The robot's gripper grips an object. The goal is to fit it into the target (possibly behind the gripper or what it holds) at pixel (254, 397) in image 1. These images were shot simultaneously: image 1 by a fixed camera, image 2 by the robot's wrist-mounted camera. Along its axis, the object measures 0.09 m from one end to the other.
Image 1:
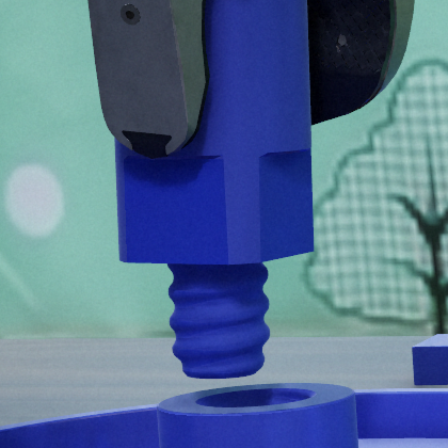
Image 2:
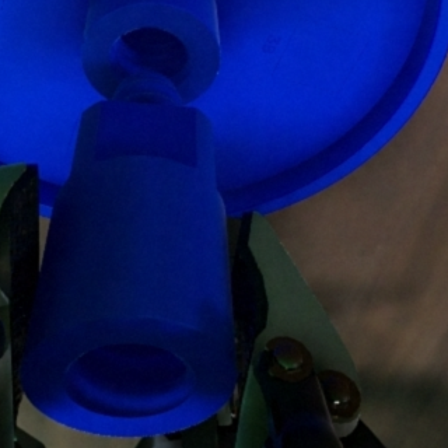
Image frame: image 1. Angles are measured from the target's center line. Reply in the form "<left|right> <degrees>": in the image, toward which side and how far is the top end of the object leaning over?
right 2
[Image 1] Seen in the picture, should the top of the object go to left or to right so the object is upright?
left
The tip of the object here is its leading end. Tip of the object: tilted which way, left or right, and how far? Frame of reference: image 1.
2° to the left
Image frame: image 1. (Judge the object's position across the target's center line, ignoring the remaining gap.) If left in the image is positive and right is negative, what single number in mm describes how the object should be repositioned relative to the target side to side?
-6.6 mm
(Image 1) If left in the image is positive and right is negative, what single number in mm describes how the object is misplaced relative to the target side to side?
+6.6 mm
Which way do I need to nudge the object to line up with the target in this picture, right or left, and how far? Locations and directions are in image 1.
Right, 6.6 mm
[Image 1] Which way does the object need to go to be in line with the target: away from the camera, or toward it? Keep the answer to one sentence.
It needs to go toward the camera.
